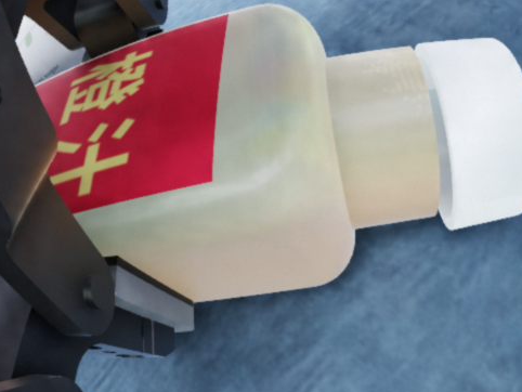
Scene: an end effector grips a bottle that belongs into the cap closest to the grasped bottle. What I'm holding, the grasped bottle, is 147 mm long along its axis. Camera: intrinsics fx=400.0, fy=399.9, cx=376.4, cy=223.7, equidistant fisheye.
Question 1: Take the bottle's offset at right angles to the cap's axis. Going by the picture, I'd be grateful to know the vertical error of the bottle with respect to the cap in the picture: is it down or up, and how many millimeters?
Up, 1.6 mm
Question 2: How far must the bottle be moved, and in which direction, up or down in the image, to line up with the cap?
1.6 mm down
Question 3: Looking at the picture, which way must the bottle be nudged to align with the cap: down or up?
Down
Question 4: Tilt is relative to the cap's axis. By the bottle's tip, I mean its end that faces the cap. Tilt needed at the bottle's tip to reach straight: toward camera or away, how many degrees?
Toward, 2.4°
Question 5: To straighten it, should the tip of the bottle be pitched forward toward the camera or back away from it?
The tip should be pitched forward toward the camera.
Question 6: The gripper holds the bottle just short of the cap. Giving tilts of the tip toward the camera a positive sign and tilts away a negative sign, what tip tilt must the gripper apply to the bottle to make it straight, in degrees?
+2.4°
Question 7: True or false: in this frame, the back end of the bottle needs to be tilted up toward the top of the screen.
False
